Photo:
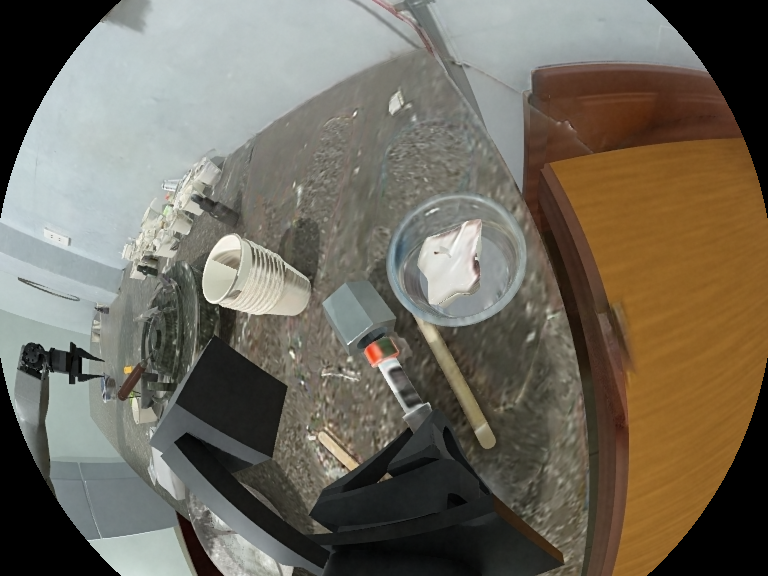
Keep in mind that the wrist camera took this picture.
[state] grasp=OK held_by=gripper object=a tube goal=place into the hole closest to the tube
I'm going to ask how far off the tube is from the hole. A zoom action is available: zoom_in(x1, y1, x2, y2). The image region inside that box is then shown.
zoom_in(300, 280, 470, 450)
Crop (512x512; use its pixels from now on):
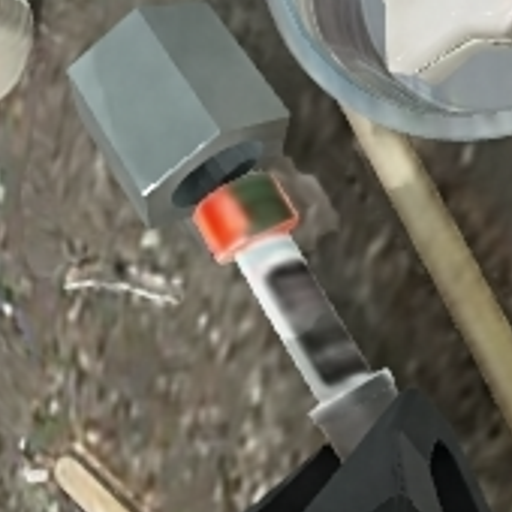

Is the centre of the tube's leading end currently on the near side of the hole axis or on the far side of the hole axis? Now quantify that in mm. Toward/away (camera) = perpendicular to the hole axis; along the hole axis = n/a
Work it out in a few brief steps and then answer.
Leading end at [230, 191], hole at [218, 175]
Gap along the axis ≈ 2.1 mm
Pushed straight in, it lands at [225, 184]
Its miss has a component of 12.0 px to the far side
Scale that way ≈ 1.5 px/mm
Offset = 12.0 / 1.5 = 8.0 mm
Answer: 8.0 mm to the far side

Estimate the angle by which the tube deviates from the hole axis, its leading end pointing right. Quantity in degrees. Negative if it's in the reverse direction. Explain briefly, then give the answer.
Leading end at [230, 191]
50 mm back along its center line: [347, 390]
If it were straight, that would be at [363, 380]
The difference has a component of 18.8 px left
At about 4.86 px/mm, that's 18.8 / 4.86 = 3.9 mm
Its back end leans asin(3.9 / 50) = 4° that way, so its leading end points right
Answer: 4
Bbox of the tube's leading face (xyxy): [190, 167, 270, 215]
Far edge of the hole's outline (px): [227, 188]
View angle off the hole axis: 71°
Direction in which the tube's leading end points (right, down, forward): [-0.49, -0.78, 0.39]
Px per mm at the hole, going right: 4.7
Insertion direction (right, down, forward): [-0.54, -0.71, 0.45]
